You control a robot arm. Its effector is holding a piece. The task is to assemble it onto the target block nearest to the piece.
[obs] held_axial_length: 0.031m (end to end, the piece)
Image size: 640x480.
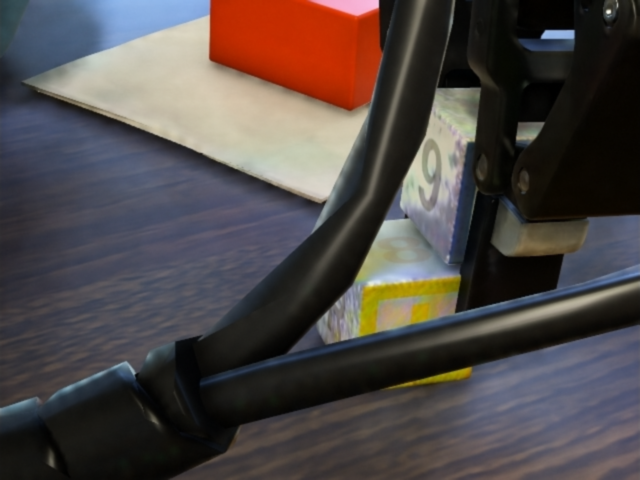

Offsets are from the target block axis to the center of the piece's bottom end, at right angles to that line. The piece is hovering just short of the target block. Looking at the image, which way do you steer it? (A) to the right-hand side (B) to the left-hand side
B
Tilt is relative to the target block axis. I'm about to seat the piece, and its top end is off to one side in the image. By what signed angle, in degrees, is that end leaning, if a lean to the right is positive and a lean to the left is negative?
3°
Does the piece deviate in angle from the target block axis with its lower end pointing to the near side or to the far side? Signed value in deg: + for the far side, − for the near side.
-1
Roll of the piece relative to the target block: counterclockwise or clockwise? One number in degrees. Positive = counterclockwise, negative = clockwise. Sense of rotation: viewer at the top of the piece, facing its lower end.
1
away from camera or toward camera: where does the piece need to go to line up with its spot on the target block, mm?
toward camera, 8.2 mm
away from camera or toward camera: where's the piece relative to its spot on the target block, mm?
away from camera, 8.2 mm
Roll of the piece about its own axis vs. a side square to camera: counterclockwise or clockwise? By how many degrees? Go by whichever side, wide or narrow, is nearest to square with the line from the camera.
28° counterclockwise
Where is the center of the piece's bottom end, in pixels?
(479, 233)
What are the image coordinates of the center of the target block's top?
(402, 248)
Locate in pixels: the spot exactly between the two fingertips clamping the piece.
(469, 299)
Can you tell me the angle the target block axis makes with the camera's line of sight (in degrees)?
62
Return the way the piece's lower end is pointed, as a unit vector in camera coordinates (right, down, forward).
[-0.11, 0.89, 0.45]
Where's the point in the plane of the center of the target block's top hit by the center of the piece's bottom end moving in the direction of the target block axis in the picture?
(479, 239)
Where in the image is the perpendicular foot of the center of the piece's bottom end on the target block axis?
(402, 242)
